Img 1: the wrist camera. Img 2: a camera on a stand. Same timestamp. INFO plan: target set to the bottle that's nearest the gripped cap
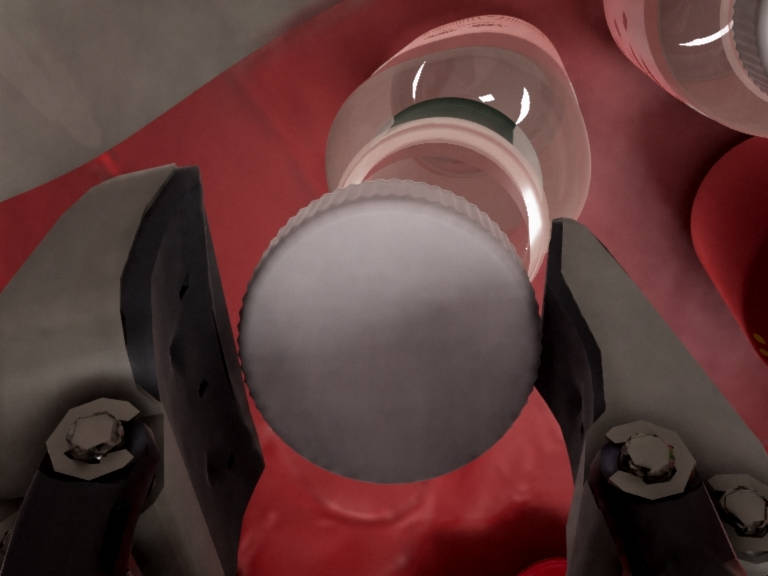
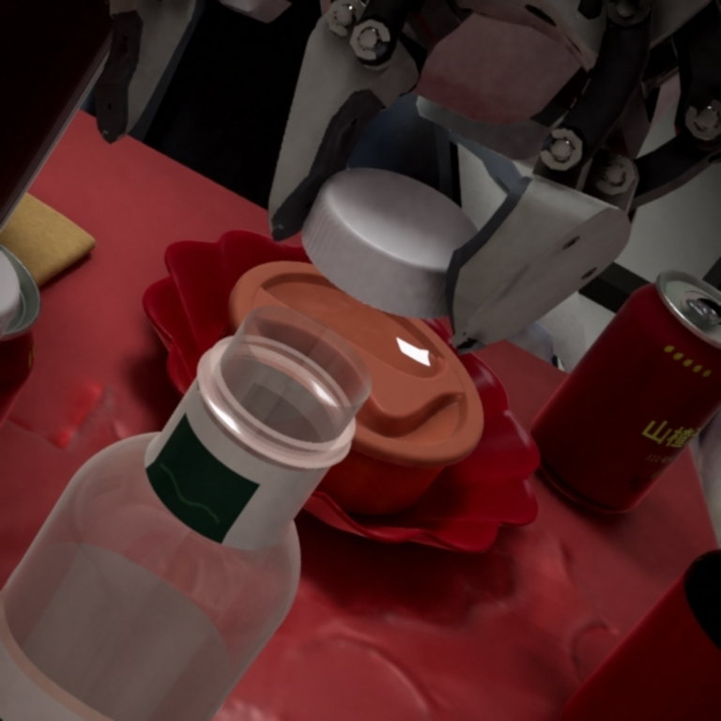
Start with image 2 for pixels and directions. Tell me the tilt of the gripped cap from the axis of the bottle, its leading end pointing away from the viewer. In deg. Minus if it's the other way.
+4
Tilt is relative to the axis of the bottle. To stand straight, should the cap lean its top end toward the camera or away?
away
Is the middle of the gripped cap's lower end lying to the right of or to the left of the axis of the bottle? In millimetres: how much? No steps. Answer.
right, 2.8 mm
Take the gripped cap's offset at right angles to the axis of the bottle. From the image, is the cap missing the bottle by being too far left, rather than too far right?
No
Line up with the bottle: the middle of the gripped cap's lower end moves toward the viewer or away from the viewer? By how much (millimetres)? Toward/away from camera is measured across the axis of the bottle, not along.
away, 0.9 mm
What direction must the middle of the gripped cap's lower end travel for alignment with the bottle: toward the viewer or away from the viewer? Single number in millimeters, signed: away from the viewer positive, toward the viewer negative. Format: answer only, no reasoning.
+0.9
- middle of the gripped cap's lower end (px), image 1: (391,319)
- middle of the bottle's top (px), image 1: (436,233)
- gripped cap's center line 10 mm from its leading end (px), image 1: (389,341)
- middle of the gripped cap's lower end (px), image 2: (384,263)
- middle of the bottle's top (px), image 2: (284,391)
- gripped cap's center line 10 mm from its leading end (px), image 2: (401,228)
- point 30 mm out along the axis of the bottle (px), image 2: (345,300)
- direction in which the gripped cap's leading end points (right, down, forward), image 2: [-0.37, 0.76, 0.54]
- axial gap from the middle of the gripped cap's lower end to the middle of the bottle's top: 44.2 mm
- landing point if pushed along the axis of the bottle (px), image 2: (292,399)
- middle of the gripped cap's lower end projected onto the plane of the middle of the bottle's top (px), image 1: (421,232)
